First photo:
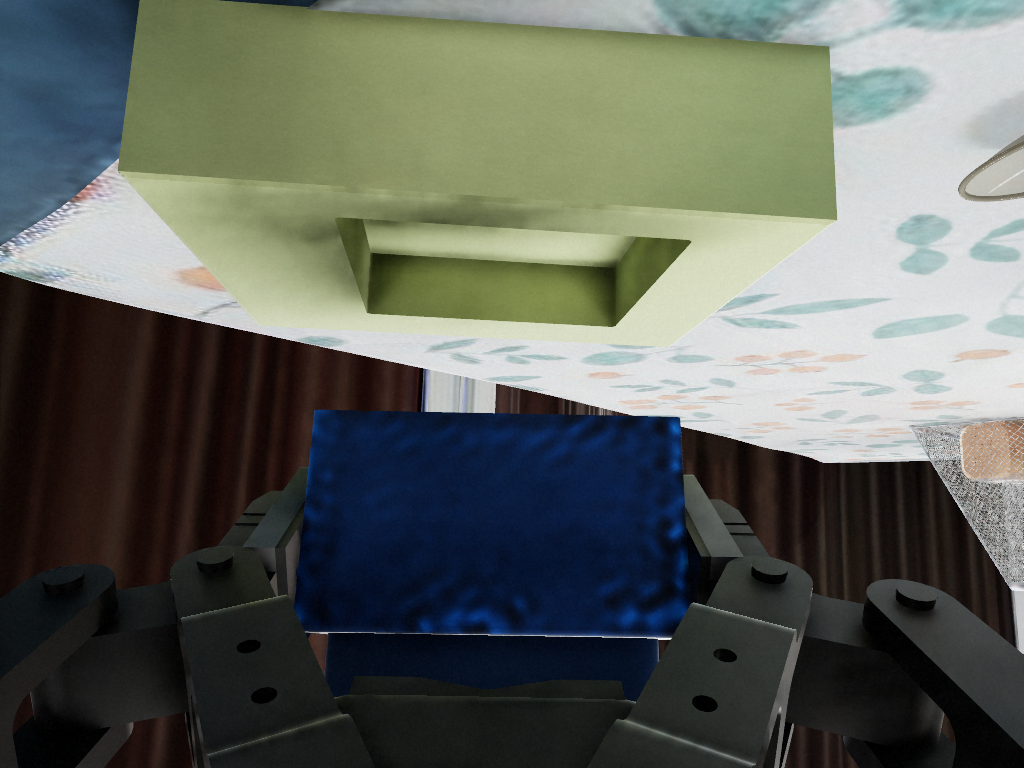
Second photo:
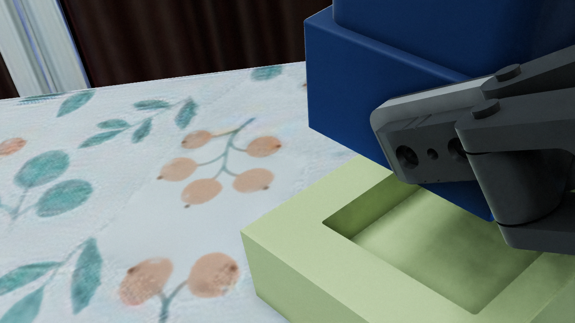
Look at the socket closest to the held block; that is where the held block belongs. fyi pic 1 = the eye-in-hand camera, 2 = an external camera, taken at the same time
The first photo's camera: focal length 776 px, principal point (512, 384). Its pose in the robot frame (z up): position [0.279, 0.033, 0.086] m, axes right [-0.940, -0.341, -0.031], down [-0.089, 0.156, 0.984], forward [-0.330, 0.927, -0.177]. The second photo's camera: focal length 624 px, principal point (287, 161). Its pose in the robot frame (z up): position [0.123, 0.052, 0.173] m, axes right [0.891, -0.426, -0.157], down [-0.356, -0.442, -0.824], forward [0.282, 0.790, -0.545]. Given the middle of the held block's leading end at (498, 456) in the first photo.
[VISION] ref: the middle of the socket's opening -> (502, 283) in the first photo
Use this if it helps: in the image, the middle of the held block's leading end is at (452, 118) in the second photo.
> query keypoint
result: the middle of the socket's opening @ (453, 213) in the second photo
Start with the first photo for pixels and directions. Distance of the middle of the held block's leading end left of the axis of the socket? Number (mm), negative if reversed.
0

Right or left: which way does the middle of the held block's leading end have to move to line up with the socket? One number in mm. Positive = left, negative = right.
0

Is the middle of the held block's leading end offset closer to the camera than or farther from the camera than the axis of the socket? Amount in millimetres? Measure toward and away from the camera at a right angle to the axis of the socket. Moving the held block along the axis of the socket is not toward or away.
0 mm

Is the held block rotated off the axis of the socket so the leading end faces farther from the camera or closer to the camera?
farther

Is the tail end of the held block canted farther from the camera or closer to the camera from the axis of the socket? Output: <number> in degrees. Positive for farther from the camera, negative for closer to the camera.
-8.7

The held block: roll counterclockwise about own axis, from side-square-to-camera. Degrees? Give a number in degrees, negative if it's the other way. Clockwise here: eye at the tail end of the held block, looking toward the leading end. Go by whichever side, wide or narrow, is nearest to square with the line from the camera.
+0.5

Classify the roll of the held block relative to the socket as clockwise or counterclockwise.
counterclockwise
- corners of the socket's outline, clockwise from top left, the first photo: (333, 216), (693, 240), (614, 327), (367, 313)
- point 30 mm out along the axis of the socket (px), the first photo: (497, 419)
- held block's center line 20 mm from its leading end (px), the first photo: (496, 553)
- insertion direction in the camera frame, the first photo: [0.03, -0.98, 0.18]
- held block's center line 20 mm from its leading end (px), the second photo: (460, 61)
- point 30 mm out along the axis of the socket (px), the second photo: (452, 139)
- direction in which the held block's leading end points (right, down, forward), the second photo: [0.06, 0.76, 0.64]
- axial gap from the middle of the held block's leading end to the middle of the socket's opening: 38 mm
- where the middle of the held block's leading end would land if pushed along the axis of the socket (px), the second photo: (454, 214)
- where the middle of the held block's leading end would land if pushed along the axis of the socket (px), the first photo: (504, 282)

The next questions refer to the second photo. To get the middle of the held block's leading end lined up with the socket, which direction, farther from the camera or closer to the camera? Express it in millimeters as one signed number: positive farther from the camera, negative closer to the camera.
+1

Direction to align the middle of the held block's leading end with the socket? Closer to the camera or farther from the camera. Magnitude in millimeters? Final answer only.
1 mm farther
